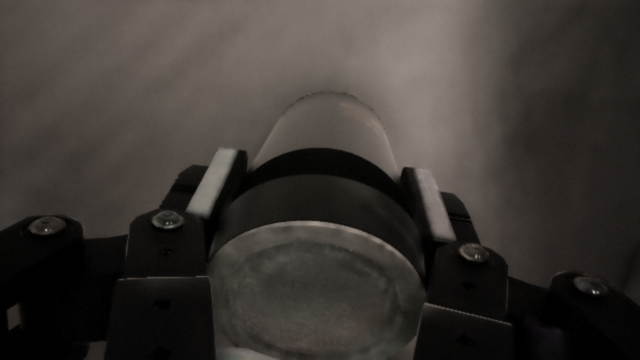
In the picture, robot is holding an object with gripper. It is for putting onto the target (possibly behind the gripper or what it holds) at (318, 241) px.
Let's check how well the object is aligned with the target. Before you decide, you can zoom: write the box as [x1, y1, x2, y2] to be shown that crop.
[80, 0, 440, 360]
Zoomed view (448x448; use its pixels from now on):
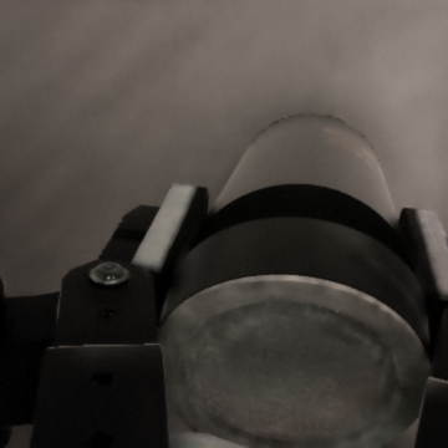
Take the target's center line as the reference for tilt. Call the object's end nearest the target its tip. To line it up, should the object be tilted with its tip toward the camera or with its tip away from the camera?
Tilt it 23° with its tip away from the camera.
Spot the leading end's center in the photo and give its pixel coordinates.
[296, 317]
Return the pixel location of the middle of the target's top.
[296, 300]
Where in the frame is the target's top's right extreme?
[416, 316]
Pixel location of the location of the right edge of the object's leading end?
[424, 334]
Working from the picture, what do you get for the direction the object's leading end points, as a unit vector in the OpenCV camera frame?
[0.08, -0.63, 0.78]
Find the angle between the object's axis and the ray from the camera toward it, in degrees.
46°
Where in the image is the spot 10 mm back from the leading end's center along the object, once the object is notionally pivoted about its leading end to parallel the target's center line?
[292, 344]
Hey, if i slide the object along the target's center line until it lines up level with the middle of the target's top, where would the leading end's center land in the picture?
[298, 297]
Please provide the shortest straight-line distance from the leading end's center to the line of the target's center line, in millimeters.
1 mm
